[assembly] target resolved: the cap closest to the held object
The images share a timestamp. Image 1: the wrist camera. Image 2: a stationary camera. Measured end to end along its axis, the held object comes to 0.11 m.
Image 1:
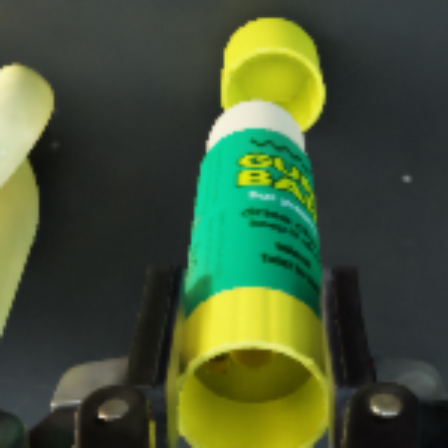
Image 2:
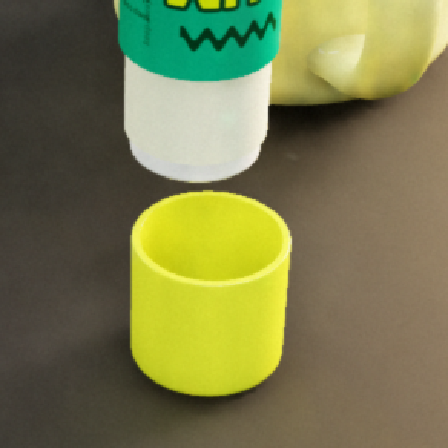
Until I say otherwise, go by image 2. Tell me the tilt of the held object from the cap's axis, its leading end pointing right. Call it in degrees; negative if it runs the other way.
0
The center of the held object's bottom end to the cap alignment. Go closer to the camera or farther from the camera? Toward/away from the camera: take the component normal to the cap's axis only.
Closer
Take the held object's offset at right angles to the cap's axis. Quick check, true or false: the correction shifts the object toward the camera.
True
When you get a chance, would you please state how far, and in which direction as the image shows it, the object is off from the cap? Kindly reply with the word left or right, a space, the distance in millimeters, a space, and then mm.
left 3.8 mm
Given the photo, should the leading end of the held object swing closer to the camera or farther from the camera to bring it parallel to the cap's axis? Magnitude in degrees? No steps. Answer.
1° farther
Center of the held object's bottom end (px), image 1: (256, 139)
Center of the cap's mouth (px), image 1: (272, 95)
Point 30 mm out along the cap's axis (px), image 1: (275, 139)
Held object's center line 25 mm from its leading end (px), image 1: (255, 181)
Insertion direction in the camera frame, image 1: [-0.02, -0.42, 0.91]
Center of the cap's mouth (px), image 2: (211, 236)
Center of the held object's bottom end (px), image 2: (195, 147)
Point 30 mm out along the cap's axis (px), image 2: (217, 105)
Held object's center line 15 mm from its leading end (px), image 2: (197, 80)
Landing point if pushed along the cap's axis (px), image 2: (192, 212)
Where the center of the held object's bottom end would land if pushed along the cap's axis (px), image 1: (256, 116)
